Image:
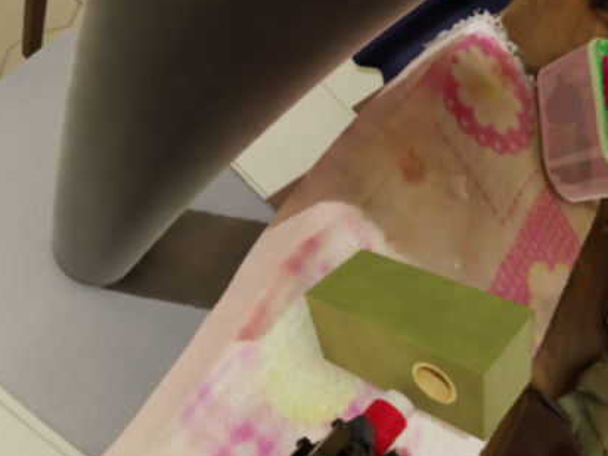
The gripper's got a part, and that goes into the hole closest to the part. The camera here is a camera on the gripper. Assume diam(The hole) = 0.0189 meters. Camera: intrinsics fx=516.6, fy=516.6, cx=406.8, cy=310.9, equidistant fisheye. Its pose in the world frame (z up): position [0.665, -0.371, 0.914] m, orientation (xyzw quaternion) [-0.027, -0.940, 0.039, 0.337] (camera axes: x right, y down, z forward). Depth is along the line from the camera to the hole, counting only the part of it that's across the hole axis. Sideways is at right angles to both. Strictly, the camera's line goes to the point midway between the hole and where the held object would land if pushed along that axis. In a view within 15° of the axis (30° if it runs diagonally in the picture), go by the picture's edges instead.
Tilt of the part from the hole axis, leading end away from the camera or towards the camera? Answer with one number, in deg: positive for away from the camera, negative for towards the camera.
-6
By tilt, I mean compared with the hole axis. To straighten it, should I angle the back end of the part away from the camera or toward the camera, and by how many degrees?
Toward the camera, 6 degrees
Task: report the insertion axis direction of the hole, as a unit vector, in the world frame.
[-0.84, -0.55, 0.00]
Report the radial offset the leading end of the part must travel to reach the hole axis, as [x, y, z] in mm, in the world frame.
[0.7, -1.1, 12.9]
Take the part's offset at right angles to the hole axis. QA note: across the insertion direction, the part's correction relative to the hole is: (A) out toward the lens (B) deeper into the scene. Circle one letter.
A
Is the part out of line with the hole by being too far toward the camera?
No
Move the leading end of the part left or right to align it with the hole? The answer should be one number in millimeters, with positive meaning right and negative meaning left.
+5.2
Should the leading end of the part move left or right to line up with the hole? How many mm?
5.2 mm right
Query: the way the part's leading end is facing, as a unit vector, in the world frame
[-0.78, -0.61, 0.08]
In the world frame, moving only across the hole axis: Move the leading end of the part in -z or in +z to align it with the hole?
+z
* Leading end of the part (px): [401, 400]
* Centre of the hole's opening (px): [433, 383]
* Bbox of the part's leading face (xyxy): [388, 388, 415, 412]
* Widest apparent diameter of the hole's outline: 44 px
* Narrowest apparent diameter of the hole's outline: 22 px
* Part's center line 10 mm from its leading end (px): [387, 417]
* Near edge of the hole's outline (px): [441, 374]
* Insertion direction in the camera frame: [0.60, -0.57, 0.56]
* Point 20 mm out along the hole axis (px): [405, 415]
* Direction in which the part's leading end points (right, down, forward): [0.61, -0.64, 0.47]
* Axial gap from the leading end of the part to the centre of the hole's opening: 10.5 mm
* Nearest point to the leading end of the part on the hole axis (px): [419, 399]
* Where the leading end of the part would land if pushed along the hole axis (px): [415, 385]
